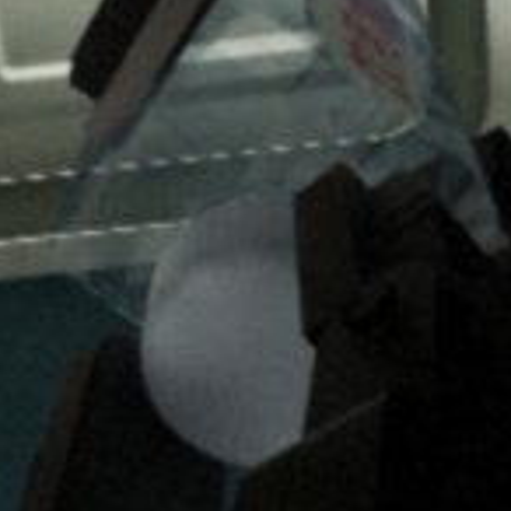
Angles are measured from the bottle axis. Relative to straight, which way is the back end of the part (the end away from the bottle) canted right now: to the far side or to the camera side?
Camera side

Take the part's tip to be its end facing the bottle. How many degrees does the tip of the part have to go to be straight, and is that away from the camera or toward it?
4°, toward the camera
